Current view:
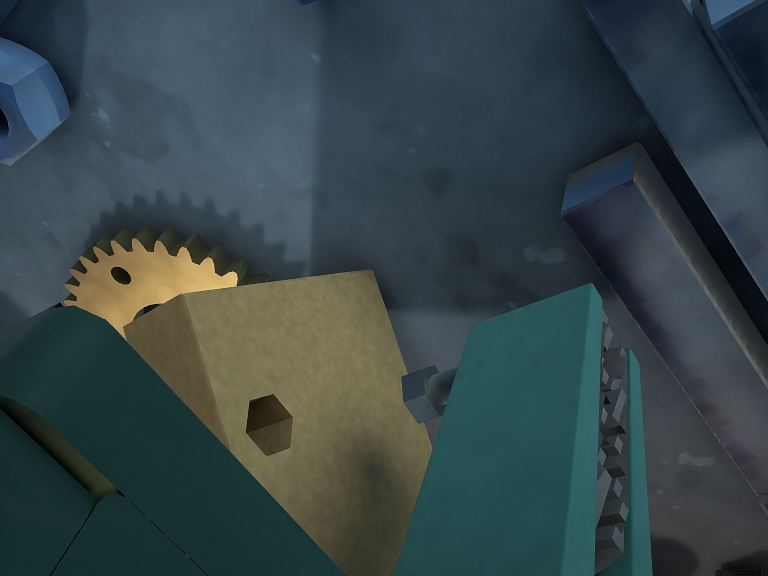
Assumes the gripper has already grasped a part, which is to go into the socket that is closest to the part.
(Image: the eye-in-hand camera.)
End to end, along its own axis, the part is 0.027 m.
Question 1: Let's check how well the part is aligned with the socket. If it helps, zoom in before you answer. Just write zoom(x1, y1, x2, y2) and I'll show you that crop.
zoom(150, 216, 510, 576)
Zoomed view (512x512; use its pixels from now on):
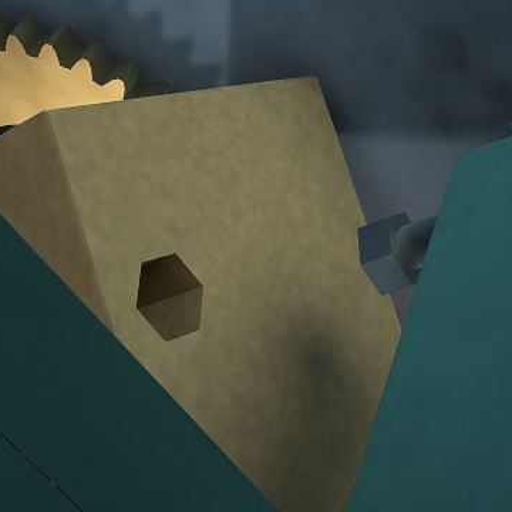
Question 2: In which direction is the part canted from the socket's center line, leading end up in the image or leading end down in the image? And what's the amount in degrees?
2° down
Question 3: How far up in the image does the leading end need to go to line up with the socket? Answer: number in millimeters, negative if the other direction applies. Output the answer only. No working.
4
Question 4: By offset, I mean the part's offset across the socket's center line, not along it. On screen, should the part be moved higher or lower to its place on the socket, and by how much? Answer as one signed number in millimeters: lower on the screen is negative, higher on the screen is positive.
+4 mm
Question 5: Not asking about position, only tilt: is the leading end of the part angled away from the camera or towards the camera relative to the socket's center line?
Towards
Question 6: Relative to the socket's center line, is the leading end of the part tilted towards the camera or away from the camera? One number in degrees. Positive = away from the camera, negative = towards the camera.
-11
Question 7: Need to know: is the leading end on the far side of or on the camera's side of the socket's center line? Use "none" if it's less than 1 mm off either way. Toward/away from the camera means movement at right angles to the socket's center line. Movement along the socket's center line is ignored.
Far side
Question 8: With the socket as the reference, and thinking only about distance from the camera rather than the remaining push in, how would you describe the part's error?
Further from the camera than the target
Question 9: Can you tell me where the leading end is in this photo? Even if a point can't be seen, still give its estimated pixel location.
(378,258)
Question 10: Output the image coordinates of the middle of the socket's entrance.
(170,296)
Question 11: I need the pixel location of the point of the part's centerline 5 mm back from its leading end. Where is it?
(408,247)
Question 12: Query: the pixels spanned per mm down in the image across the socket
6.9
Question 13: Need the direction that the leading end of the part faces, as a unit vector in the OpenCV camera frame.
[-0.82, 0.37, 0.44]
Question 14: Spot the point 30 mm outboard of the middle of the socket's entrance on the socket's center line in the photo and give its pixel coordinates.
(317,245)
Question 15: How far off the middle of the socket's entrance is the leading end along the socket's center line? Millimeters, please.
27 mm
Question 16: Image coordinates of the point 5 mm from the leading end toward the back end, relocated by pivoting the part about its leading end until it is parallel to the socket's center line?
(405,250)
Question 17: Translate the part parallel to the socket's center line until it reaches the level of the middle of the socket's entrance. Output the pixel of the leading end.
(246,301)
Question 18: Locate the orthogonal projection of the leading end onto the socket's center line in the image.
(303,250)
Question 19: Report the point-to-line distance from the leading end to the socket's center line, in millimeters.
15
